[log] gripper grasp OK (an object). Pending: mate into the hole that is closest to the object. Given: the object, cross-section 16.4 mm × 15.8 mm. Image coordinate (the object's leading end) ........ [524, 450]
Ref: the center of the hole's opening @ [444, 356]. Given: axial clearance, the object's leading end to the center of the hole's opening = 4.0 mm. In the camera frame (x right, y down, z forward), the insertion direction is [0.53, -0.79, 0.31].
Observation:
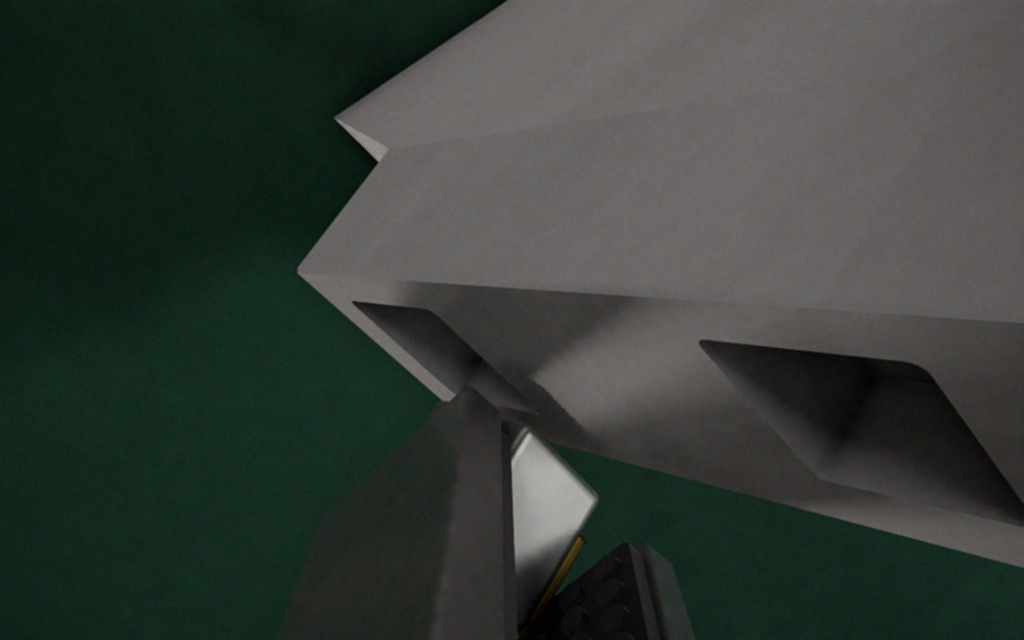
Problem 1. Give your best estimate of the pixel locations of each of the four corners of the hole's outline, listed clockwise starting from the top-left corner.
[348, 300], [430, 309], [544, 416], [455, 395]

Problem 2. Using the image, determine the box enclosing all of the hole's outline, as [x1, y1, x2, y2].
[348, 300, 544, 416]

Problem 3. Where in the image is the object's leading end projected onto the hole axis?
[424, 385]

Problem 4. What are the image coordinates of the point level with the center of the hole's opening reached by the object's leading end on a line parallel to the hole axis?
[543, 420]

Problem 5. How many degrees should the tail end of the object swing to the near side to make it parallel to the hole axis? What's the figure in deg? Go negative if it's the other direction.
-1

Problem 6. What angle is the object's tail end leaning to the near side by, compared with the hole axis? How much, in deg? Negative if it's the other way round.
1

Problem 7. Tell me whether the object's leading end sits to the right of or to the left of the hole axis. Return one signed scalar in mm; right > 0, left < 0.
13.1

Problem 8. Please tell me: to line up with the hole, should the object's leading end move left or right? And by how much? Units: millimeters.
13.1 mm left

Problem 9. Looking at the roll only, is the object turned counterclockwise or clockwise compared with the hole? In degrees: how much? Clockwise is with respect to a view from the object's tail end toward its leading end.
5° clockwise

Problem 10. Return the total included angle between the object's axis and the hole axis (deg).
1
